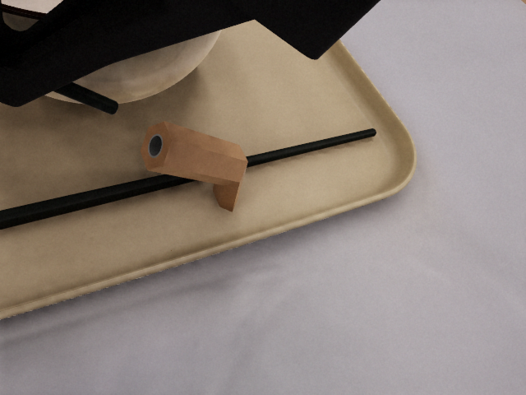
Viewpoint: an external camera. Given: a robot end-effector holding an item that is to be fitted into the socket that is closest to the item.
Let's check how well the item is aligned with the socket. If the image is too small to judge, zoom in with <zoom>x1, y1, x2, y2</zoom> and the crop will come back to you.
<zoom>80, 70, 210, 200</zoom>
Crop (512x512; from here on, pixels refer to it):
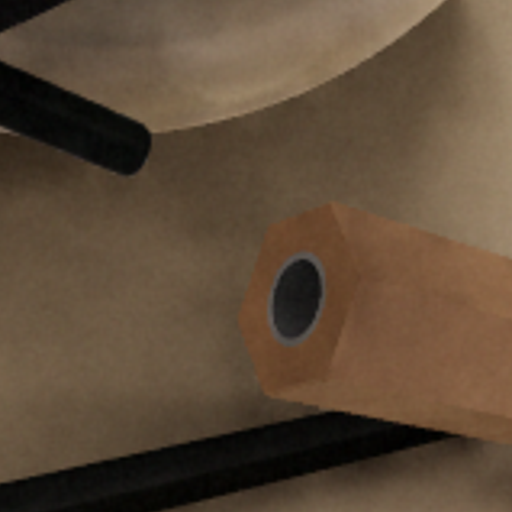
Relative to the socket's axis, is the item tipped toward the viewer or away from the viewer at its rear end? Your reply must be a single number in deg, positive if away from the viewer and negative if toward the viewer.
+10
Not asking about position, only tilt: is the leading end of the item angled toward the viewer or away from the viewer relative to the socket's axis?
Toward
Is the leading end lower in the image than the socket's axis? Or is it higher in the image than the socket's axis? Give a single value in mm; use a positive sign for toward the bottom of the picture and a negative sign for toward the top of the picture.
-8
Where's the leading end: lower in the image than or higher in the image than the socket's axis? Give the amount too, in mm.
Higher, 8 mm
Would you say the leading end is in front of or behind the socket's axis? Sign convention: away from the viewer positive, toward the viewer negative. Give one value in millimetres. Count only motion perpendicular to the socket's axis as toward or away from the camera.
+3
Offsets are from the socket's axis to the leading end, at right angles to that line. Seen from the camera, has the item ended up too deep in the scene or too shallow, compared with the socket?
Too deep
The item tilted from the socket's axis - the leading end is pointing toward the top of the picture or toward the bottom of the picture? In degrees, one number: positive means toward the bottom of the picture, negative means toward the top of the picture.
+6
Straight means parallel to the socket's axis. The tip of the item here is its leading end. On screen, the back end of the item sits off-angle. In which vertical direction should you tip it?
Down
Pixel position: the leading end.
[143, 154]
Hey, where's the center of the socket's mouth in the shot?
[296, 298]
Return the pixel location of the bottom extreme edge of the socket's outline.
[286, 338]
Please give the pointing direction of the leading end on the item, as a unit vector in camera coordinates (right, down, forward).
[0.72, 0.26, 0.65]
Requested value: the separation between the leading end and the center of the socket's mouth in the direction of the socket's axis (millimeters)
14 mm
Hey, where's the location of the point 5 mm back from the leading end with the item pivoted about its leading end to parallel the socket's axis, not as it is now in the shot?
[82, 135]
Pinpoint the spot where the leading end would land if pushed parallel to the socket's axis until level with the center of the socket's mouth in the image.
[300, 203]
